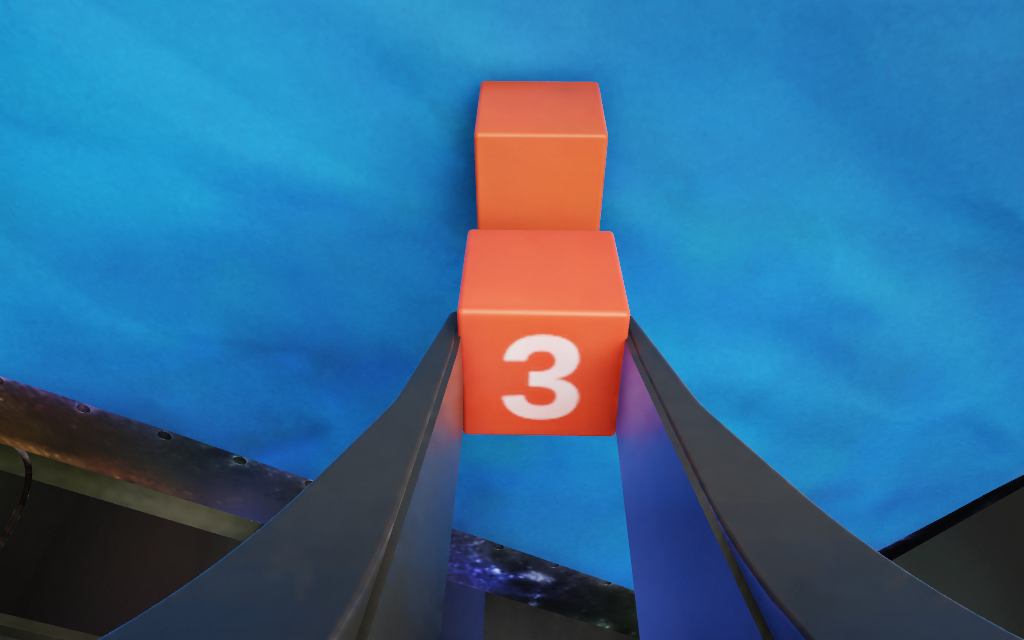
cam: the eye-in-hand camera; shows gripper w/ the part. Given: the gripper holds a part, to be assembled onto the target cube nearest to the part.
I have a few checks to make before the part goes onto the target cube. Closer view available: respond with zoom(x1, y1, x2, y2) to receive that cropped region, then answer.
zoom(340, 70, 730, 460)
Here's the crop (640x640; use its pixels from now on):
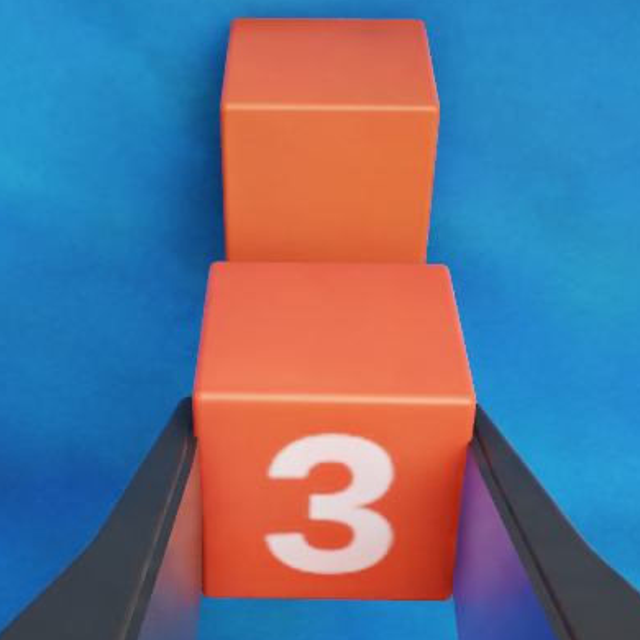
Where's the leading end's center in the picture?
(326, 360)
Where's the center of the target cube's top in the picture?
(327, 202)
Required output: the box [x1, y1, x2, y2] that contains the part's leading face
[209, 258, 449, 451]
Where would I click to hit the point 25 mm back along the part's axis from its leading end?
(329, 480)
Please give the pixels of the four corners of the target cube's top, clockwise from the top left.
(218, 103), (442, 105), (424, 290), (225, 287)
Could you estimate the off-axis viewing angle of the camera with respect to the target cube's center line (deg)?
30.8°
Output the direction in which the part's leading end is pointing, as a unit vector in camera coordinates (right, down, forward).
[0.01, -0.58, 0.81]
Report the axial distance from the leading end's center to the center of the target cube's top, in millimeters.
24.5 mm
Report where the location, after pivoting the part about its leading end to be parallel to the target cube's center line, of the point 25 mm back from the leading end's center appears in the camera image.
(327, 495)
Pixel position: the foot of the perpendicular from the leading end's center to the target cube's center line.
(329, 303)
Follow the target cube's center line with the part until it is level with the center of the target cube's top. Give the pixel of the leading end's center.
(324, 256)
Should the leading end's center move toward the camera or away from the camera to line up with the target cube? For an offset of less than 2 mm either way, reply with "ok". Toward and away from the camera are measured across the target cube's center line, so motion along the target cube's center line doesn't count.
Toward
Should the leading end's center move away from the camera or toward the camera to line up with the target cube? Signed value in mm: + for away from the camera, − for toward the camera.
-9.2
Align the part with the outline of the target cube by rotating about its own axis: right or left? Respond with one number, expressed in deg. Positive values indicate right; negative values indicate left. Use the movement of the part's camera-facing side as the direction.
-0.2
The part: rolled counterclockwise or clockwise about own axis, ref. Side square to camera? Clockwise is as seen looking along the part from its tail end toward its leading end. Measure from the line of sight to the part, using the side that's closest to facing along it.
Clockwise
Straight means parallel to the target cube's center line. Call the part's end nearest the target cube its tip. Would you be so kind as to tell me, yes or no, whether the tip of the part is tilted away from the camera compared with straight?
Yes
